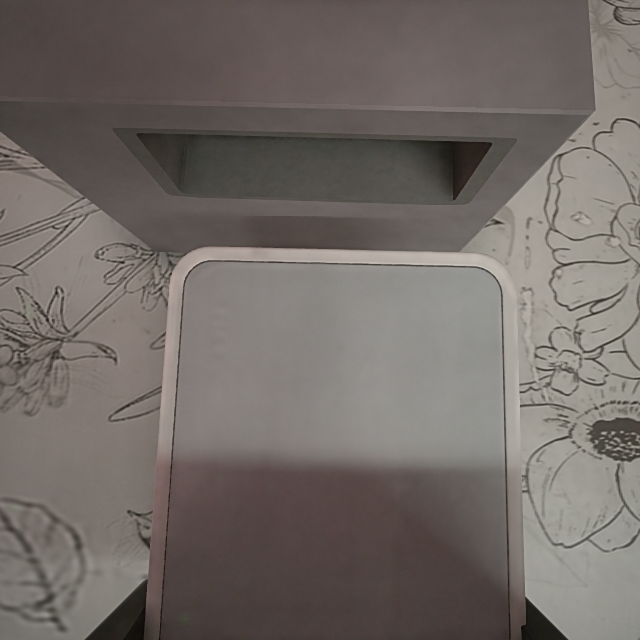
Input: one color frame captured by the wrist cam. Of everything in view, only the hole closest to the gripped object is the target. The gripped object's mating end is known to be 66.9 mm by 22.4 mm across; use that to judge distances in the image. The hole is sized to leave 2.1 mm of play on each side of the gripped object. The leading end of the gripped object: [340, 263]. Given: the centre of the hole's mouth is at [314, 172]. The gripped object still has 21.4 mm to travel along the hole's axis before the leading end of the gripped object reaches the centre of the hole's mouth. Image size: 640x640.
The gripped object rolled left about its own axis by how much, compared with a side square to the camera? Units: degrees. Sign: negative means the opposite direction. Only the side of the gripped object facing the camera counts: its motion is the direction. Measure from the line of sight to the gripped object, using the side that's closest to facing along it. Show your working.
Across its leading end, its midline runs from [204, 259] to [479, 266]
Square to the camera, that would run from [205, 260] to [480, 265]
So it's rolled about 2° right
Answer: -2
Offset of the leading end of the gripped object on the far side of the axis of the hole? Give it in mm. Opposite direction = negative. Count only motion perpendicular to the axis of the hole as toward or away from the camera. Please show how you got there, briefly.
Leading end at [340, 263], hole at [314, 172]
Gap along the axis ≈ 21.4 mm
Pushed straight in, it lands at [344, 172]
Its miss has a component of 0.8 px towards the camera
Scale that way ≈ 2.26 px/mm
Offset = 0.8 / 2.26 = 0.4 mm
Answer: -0.4
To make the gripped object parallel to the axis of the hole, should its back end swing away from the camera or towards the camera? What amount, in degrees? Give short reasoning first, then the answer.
If it were straight, the gripped object would be seen about 73° from end-on
It's seen about 75° from end-on
Its back end leans 75 - 73 = 2° away from the camera, so its leading end points towards the camera
Answer: Towards, 2 deg
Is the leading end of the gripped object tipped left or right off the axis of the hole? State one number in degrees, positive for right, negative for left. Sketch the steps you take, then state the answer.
Leading end at [340, 263]
50 mm back along its center line: [335, 500]
If it were straight, that would be at [331, 503]
The difference has a component of 4.3 px right
At about 4.94 px/mm, that's 4.3 / 4.94 = 0.9 mm
Its back end leans asin(0.9 / 50) = 1° that way, so its leading end points left
Answer: -1
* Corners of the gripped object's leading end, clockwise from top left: [187, 244], [499, 251], [462, 277], [217, 271]
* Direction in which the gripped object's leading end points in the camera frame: [0.03, -0.99, 0.12]
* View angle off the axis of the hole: 61 deg
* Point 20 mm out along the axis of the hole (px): [309, 256]
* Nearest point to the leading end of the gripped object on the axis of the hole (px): [309, 262]
